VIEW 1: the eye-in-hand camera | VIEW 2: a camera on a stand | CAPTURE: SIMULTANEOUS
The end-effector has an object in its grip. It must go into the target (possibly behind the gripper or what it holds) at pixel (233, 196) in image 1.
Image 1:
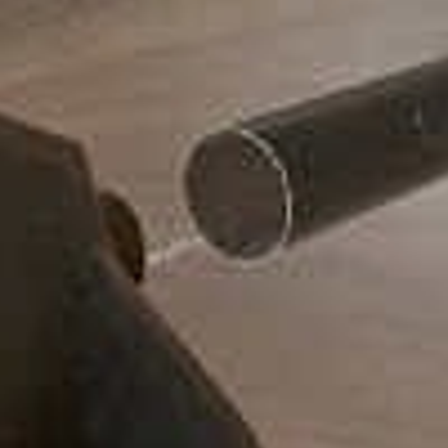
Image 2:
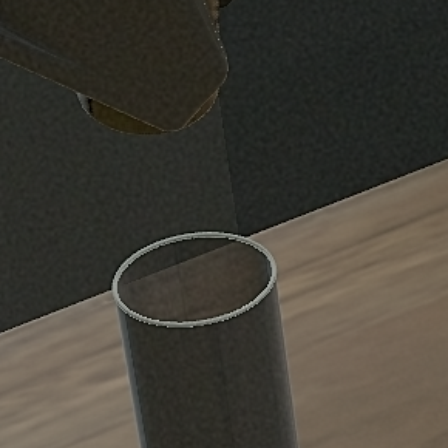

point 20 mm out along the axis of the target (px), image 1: (125, 237)
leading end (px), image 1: (102, 255)
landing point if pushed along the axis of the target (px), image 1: (244, 200)
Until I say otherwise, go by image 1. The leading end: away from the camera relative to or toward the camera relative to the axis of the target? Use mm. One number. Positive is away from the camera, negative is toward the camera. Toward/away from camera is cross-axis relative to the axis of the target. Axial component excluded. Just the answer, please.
-2
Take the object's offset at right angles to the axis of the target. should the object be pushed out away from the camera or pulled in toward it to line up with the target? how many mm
pushed out away from the camera, 2 mm
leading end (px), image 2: (147, 88)
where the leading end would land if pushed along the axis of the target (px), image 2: (177, 280)
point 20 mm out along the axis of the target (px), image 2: (171, 129)
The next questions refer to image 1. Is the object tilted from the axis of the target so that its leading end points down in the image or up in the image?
down
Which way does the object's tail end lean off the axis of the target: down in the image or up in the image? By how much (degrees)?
13.9 degrees up
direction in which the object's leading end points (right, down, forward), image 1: [0.80, -0.05, 0.59]
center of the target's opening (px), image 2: (194, 277)
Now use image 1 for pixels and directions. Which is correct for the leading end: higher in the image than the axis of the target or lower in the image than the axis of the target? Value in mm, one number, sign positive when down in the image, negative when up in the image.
1
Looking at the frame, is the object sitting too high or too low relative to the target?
Too low
